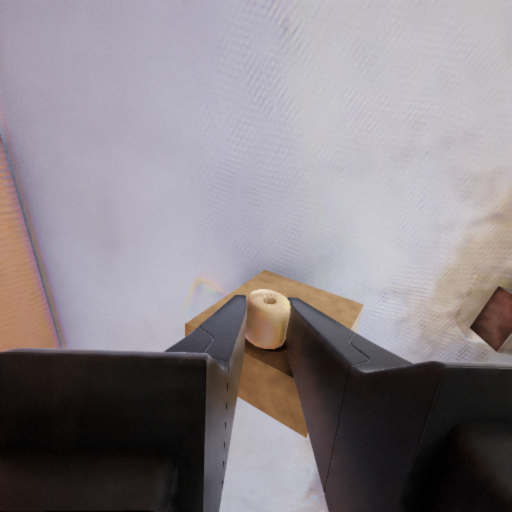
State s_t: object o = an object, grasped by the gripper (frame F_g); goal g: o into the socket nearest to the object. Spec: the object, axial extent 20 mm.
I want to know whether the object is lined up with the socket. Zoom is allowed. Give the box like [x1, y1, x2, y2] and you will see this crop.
[200, 230, 330, 360]
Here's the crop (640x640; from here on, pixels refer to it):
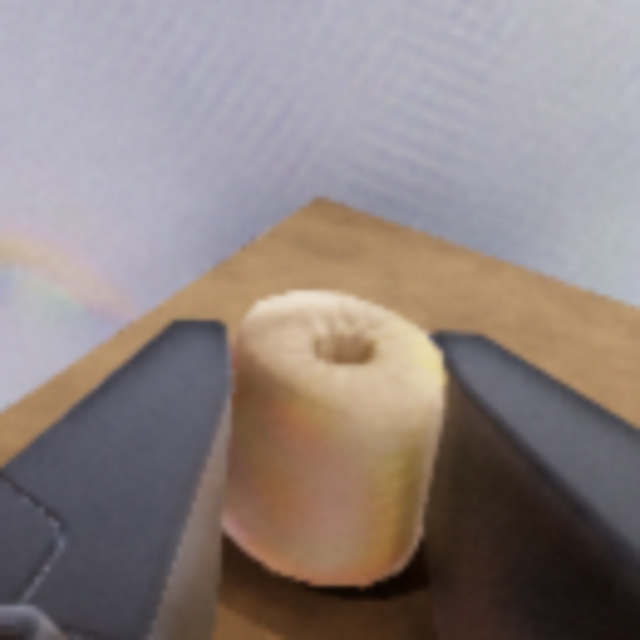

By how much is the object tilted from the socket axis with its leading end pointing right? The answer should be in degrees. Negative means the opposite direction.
-2

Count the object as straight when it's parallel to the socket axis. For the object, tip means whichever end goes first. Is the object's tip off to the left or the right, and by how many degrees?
The left, 2°
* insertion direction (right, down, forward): [-0.09, 0.91, 0.40]

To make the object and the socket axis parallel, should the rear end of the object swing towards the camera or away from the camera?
away

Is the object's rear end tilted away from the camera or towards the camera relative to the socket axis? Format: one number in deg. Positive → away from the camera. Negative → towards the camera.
-16

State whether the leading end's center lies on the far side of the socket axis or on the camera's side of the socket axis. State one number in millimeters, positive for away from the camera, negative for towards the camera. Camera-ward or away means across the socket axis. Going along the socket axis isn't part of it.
-2.9
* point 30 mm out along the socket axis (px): [376, 204]

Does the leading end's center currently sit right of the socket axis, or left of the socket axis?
left

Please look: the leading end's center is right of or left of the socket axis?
left
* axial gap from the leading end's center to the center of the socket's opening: 4.3 mm
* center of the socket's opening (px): [333, 538]
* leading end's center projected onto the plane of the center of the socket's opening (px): [307, 559]
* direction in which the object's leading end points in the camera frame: [-0.08, 0.76, 0.64]
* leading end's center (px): [313, 515]
